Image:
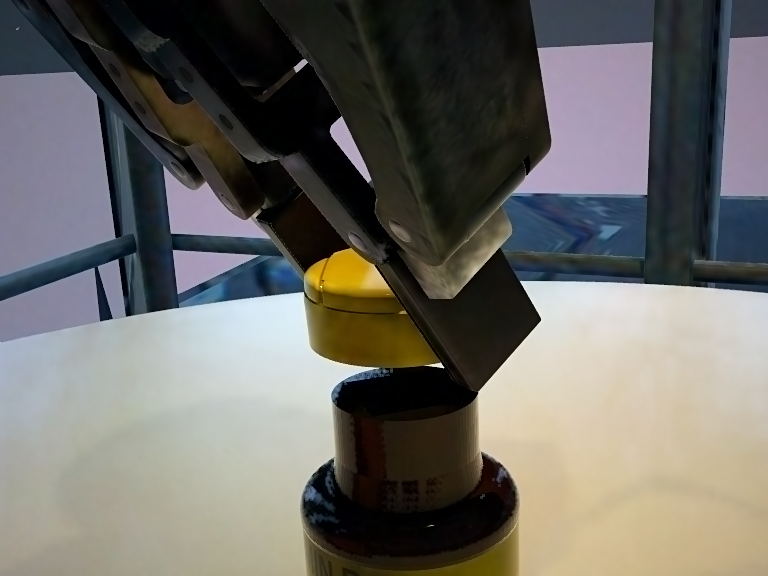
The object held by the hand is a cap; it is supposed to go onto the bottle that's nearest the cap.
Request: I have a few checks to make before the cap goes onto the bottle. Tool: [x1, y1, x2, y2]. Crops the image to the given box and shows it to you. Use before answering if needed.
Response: [300, 180, 620, 500]
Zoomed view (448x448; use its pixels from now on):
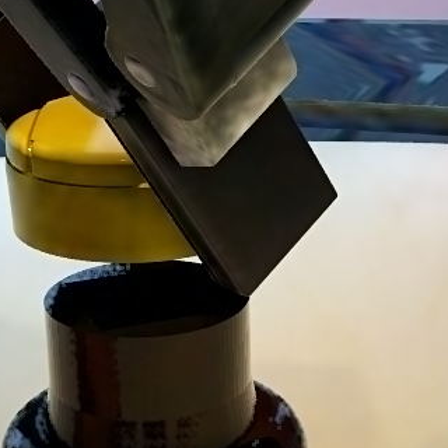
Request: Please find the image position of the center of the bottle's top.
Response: (146, 295)
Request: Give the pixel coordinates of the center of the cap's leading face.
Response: (138, 217)
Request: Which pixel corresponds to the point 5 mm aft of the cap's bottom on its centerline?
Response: (137, 187)
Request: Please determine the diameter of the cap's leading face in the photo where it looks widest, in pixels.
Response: 252 px
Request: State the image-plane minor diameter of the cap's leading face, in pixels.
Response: 82 px
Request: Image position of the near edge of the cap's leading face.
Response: (140, 262)
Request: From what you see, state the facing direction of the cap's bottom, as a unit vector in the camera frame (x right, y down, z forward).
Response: [0.05, 0.96, 0.27]
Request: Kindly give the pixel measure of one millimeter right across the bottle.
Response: 6.4
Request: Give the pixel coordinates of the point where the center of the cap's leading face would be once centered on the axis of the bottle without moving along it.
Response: (143, 224)
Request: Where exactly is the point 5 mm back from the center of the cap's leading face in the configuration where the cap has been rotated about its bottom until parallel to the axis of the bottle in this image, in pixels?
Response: (137, 186)
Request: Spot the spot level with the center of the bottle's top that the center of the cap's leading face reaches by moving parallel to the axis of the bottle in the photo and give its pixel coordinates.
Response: (142, 287)
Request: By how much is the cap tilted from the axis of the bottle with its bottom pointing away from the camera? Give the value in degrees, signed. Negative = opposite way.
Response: 1
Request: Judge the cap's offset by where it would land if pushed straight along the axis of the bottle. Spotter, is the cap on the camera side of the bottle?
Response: No
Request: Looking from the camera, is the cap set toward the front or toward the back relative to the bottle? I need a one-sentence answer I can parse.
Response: It is set toward the back.
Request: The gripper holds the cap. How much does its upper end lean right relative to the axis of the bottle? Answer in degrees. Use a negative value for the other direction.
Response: 0
